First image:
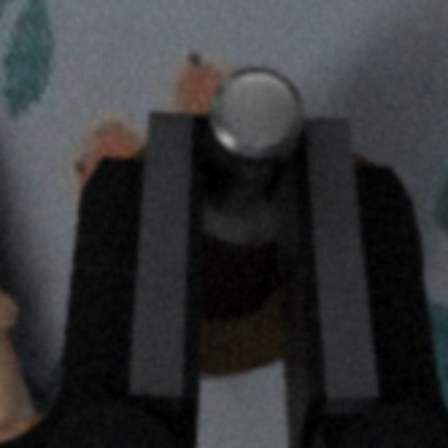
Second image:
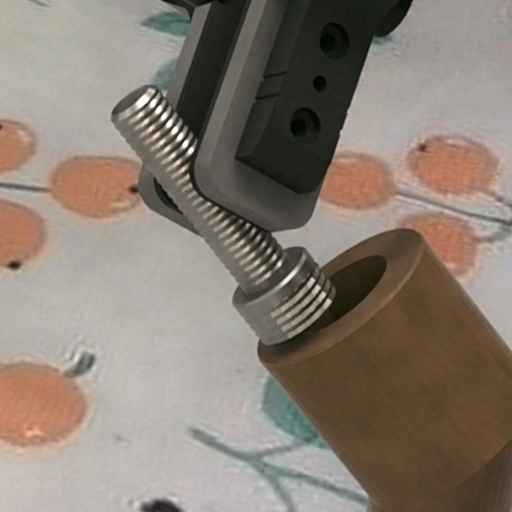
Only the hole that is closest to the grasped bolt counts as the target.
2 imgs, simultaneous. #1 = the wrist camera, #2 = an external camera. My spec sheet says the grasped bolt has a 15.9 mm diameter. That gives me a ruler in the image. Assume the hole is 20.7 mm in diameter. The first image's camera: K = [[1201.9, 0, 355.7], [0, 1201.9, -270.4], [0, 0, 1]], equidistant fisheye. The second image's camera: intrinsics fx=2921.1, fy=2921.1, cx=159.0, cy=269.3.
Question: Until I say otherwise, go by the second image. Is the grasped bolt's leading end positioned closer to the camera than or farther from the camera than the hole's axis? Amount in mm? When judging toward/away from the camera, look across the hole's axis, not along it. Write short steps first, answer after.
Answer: Leading end at [301, 318], hole at [338, 295]
Gap along the axis ≈ 1.5 mm
Pushed straight in, it lands at [306, 324]
Its miss has a component of 3.4 px closer to the camera
Scale that way ≈ 1.92 px/mm
Offset = 3.4 / 1.92 = 1.8 mm
=> 1.8 mm closer

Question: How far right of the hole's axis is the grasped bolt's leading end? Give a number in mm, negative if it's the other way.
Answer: -7.5

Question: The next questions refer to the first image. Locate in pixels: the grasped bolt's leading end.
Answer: [234, 196]

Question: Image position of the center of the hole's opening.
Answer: [216, 248]

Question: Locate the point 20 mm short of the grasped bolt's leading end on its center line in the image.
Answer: [241, 168]

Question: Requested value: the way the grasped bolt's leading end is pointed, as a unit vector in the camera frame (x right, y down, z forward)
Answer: [-0.14, 0.53, 0.83]

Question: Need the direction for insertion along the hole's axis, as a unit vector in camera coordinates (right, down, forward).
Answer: [-0.16, 0.53, 0.83]

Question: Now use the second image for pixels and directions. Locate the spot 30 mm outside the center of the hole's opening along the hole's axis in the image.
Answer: [235, 164]

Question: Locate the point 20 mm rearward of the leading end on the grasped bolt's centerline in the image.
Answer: [233, 231]

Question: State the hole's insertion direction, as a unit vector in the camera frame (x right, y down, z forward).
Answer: [0.60, 0.74, 0.29]

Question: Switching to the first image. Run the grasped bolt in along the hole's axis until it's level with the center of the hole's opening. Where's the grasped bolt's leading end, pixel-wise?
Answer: [233, 198]

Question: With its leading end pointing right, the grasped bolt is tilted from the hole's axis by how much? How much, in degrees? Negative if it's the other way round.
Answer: 1
